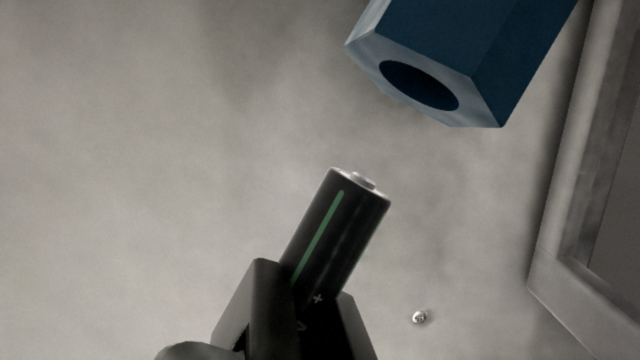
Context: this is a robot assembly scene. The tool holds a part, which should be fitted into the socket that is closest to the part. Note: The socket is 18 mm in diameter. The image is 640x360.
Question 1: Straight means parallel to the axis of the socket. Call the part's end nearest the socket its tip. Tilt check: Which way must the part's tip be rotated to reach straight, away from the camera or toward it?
The tip must be rotated 9° away from the camera.
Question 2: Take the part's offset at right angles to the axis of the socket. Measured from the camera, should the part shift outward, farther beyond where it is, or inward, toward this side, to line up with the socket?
Outward
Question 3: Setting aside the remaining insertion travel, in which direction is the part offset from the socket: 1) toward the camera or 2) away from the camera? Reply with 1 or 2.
1
